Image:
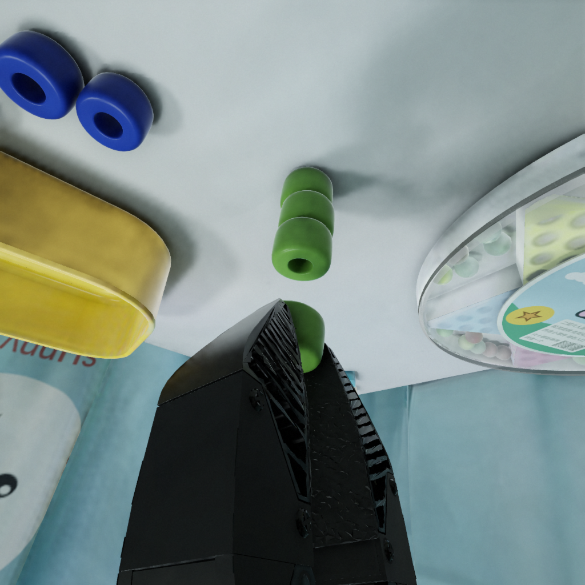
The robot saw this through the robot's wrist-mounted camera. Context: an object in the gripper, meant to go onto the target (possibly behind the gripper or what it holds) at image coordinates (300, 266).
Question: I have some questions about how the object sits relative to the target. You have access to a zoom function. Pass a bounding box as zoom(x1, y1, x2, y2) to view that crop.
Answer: zoom(220, 200, 380, 360)
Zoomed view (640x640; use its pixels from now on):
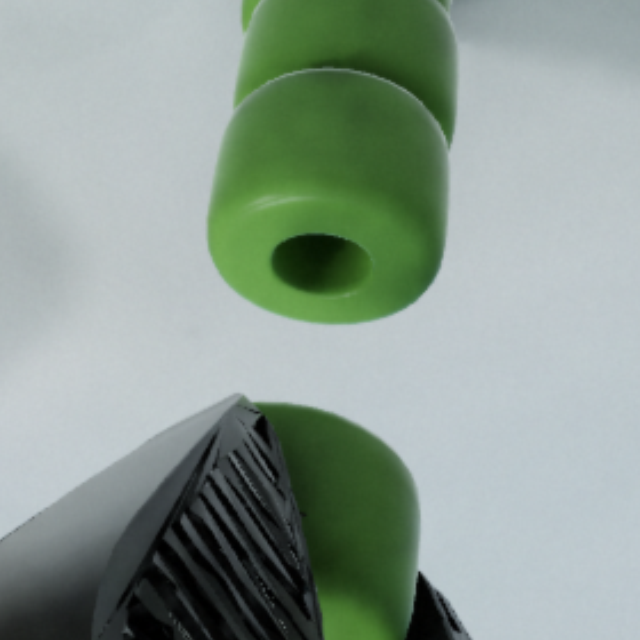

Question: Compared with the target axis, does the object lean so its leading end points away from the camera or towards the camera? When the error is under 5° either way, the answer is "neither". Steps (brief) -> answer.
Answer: Leading end at (290, 474)
10 mm back along its center line: (275, 556)
If it were straight, that would be at (280, 562)
The difference has a component of 5.3 px towards the camera
At about 3.95 px/mm, that's 5.3 / 3.95 = 1.3 mm
Its rear end leans asin(1.3 / 10) = 7° that way, so its leading end points away from the camera
=> Away

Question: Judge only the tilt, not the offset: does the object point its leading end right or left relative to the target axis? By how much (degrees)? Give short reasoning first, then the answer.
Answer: Leading end at (290, 474)
10 mm back along its center line: (275, 556)
If it were straight, that would be at (280, 562)
The difference has a component of 5.2 px left
At about 10.04 px/mm, that's 5.2 / 10.04 = 0.5 mm
Its rear end leans asin(0.5 / 10) = 3° that way, so its leading end points right
=> 3° right

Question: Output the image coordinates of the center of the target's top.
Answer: (322, 267)

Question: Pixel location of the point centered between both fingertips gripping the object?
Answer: (299, 496)

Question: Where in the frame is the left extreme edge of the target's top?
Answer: (208, 253)

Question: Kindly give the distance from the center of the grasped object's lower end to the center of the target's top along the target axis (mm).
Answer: 26.5

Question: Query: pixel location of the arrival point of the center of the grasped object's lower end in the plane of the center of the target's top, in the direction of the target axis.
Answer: (315, 268)
